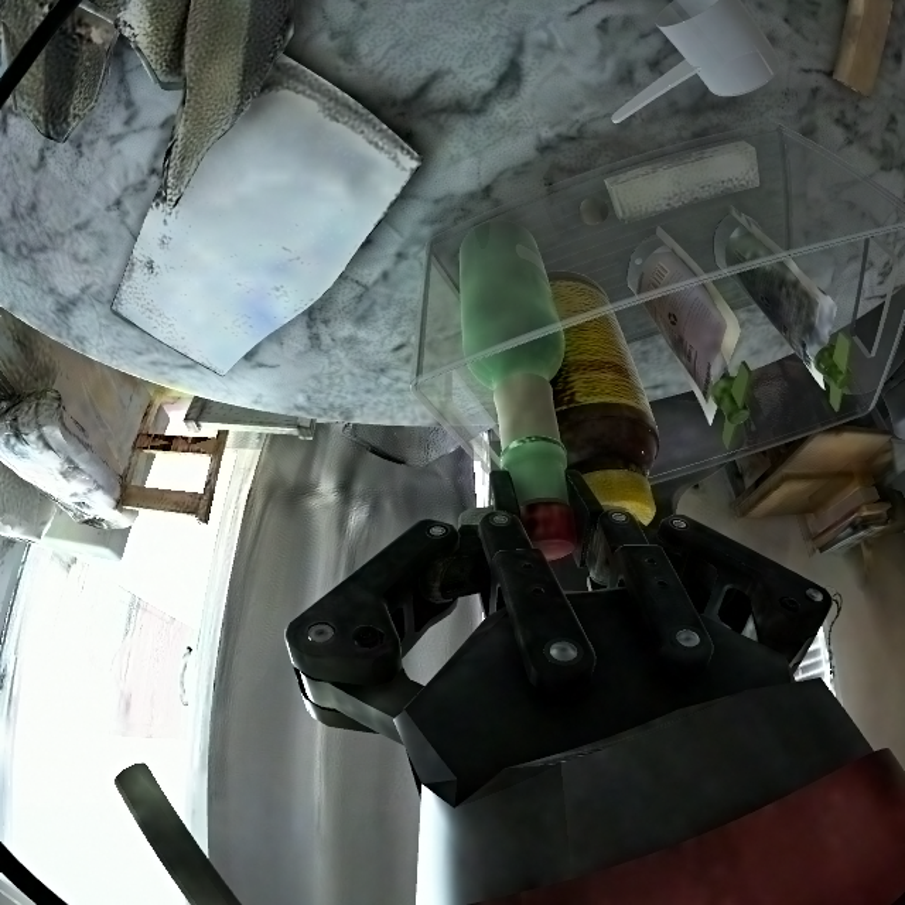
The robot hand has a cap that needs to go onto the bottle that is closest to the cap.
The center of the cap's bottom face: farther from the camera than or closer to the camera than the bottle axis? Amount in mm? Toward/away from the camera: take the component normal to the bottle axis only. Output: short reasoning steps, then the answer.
Leading end at (540, 516), bottle at (540, 511)
Gap along the axis ≈ 2.9 mm
Pushed straight on, it lands at (539, 509)
Its miss has a component of 3.0 px closer to the camera
Scale that way ≈ 1.22 px/mm
Offset = 3.0 / 1.22 = 2.5 mm
Final answer: 2.5 mm closer
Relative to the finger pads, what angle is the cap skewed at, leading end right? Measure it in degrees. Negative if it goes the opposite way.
-1
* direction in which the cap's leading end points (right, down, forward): [-0.02, -0.83, 0.56]
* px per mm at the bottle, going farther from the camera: 1.2
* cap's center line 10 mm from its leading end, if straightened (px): (543, 542)
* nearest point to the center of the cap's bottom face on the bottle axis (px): (541, 519)
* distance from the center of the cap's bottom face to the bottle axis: 2.4 mm
